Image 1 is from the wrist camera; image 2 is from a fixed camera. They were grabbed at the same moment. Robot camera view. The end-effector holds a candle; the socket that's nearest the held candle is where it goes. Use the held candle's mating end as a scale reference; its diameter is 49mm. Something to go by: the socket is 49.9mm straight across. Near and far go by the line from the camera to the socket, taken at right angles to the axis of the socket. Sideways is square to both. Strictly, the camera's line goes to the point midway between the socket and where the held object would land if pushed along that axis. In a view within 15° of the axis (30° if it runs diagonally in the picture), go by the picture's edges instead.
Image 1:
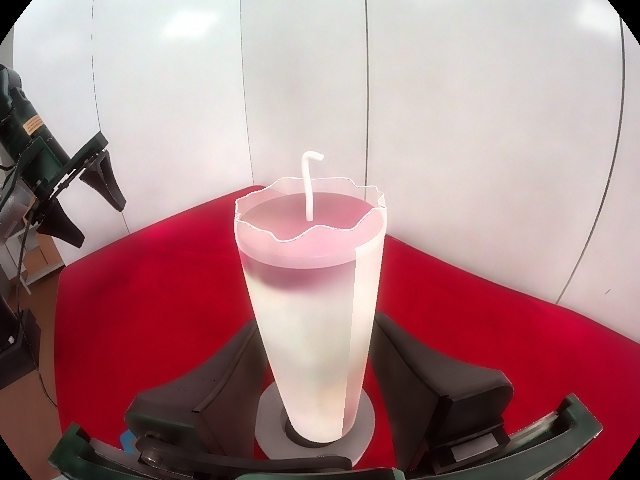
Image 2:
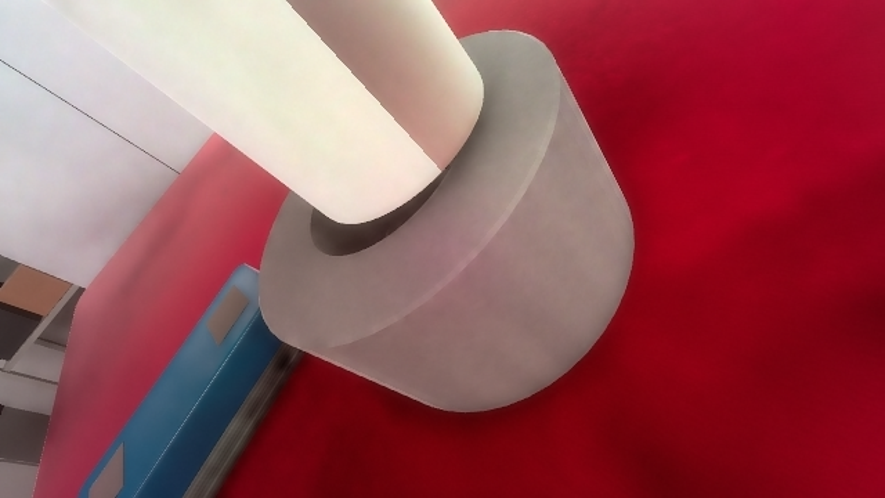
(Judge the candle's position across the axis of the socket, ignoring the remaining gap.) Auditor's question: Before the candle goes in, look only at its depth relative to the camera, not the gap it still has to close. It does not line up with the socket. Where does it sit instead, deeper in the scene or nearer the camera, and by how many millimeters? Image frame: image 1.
Deeper in the scene, 2.5 mm

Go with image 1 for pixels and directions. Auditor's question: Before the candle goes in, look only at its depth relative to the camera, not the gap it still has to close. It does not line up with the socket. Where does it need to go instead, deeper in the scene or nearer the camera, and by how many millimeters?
Nearer the camera, 2.5 mm

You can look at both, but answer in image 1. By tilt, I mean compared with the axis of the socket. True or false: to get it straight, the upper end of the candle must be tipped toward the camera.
True

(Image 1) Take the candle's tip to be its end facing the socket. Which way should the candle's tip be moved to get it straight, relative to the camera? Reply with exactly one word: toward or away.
away

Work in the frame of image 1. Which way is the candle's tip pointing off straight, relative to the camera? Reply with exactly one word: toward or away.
toward

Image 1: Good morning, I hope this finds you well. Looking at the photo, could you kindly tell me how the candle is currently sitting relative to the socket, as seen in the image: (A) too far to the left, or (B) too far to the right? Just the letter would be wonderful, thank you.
B
